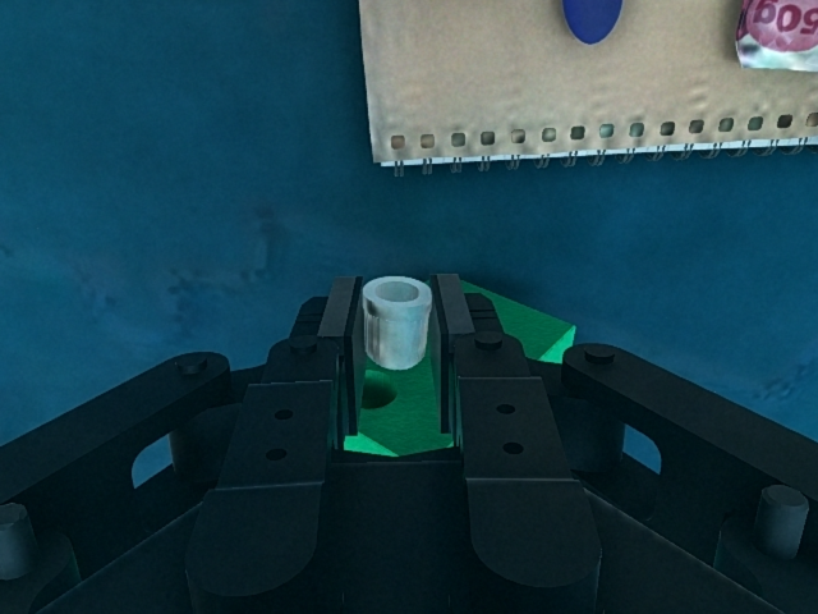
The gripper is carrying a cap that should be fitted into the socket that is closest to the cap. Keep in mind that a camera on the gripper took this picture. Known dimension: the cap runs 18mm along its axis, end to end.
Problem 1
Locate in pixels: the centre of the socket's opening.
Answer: (367, 388)
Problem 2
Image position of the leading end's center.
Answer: (395, 356)
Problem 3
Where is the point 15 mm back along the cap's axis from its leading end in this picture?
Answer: (398, 302)
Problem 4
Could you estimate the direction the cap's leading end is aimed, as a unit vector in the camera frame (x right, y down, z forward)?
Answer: [-0.05, 0.88, 0.48]
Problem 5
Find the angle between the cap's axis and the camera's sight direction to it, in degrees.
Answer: 57°
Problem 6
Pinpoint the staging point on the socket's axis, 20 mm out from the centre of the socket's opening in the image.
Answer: (368, 326)
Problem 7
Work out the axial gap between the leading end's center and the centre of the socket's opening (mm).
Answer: 17.3 mm
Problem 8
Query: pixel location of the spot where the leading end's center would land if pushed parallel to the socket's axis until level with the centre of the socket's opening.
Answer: (393, 411)
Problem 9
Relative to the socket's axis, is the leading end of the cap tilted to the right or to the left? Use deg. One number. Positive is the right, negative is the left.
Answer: -1
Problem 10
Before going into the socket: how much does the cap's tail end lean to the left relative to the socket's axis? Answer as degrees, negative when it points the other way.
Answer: -1
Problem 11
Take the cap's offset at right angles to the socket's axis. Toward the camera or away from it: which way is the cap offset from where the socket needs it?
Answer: Toward
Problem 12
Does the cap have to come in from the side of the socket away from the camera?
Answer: No
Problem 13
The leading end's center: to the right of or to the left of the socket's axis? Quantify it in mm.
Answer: right, 6.8 mm
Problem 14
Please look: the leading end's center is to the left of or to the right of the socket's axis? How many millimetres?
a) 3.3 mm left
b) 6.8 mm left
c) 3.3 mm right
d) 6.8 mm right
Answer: d
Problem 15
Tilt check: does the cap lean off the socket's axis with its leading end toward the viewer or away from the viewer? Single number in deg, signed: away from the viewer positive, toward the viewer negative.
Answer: -4
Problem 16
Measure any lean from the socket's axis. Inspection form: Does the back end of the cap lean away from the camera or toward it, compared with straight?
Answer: The back end leans 4° away from the camera.
